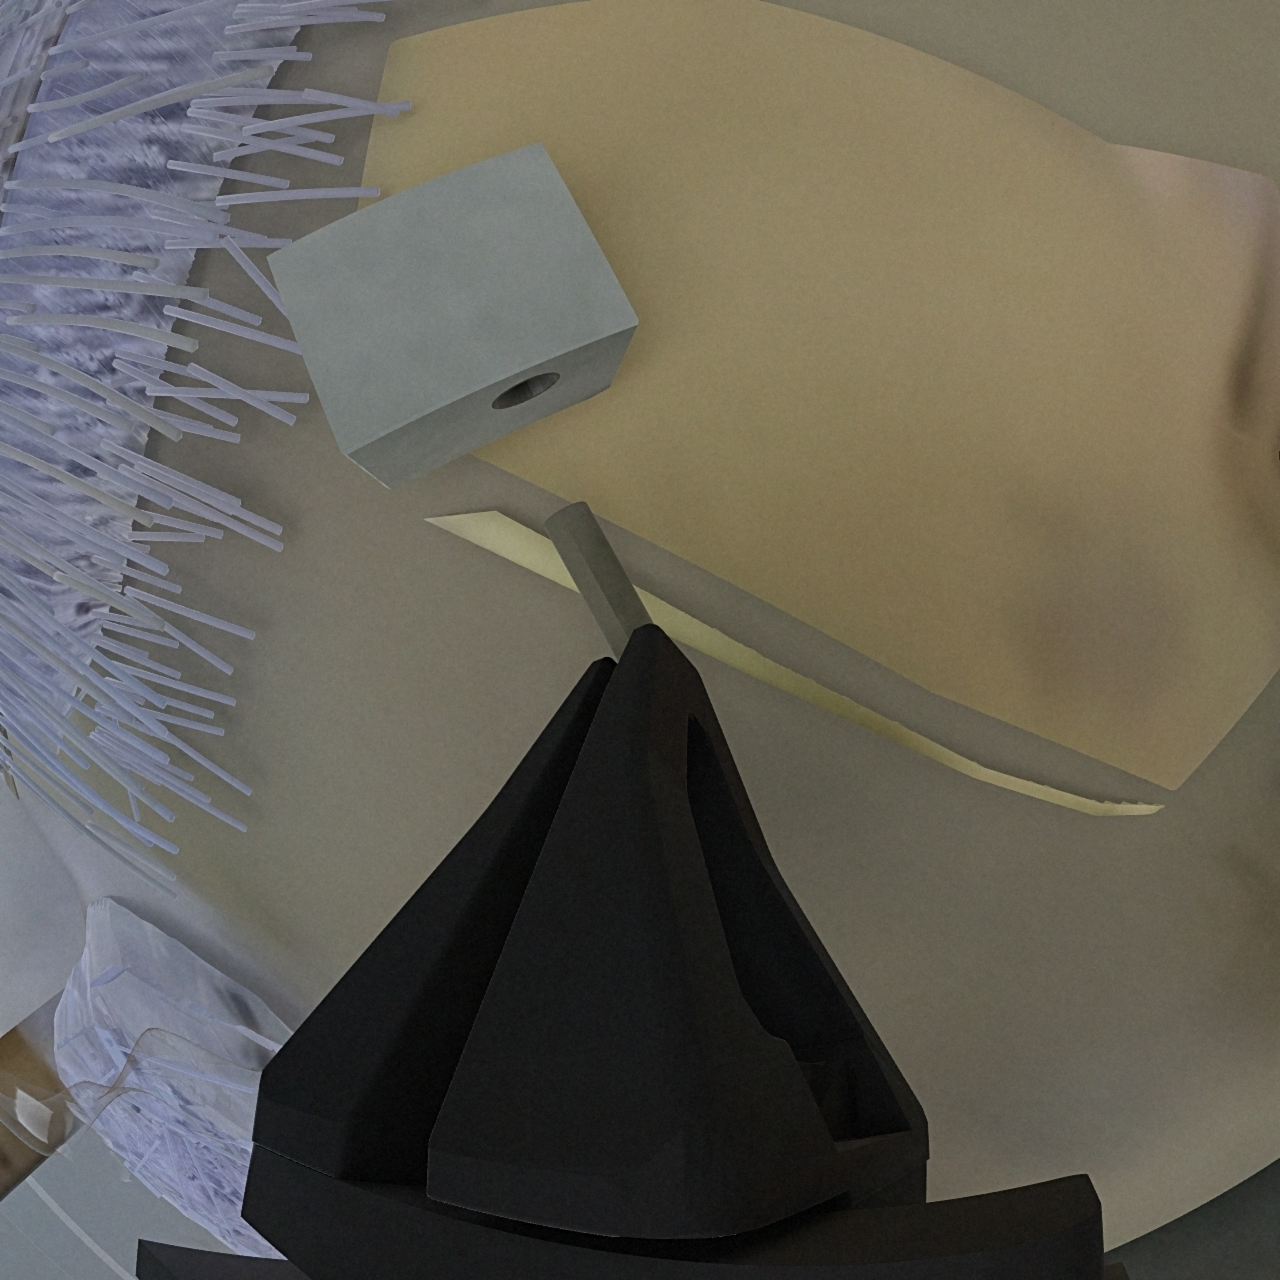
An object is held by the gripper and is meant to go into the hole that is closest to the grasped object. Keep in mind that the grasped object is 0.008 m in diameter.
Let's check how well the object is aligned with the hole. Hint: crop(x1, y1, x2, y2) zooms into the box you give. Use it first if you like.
crop(300, 280, 690, 670)
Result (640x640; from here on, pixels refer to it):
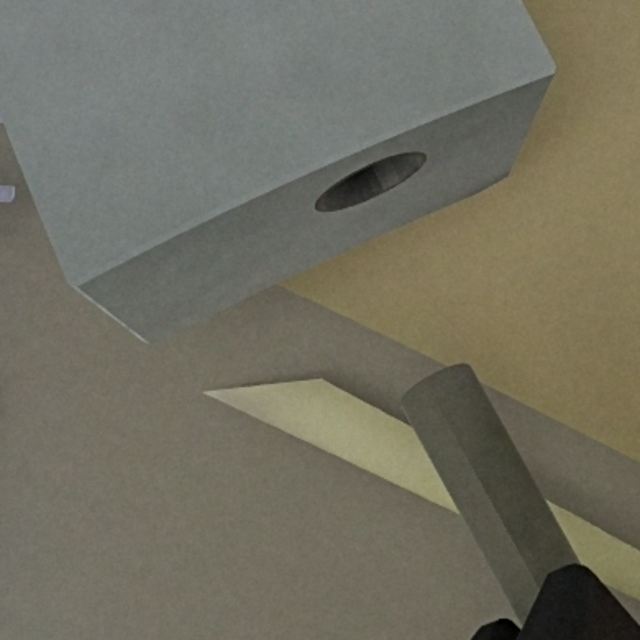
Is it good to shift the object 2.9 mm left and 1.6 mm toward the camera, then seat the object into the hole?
No. That move goes the wrong way. Swing the object's back end 3° left and 8° away from the camera, pivoting on its leading end. Move the object 2.9 mm right and 1.6 mm toward the camera. Then guide it straight in.
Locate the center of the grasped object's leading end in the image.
[433, 382]
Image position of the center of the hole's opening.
[370, 182]
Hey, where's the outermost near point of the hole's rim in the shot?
[365, 168]
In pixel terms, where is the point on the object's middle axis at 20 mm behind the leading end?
[531, 558]
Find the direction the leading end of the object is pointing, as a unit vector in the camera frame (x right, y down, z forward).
[-0.49, -0.87, 0.01]
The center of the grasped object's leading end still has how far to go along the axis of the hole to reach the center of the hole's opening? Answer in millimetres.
21.0 mm
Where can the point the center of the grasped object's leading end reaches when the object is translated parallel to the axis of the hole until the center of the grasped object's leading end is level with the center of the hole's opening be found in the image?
[346, 198]
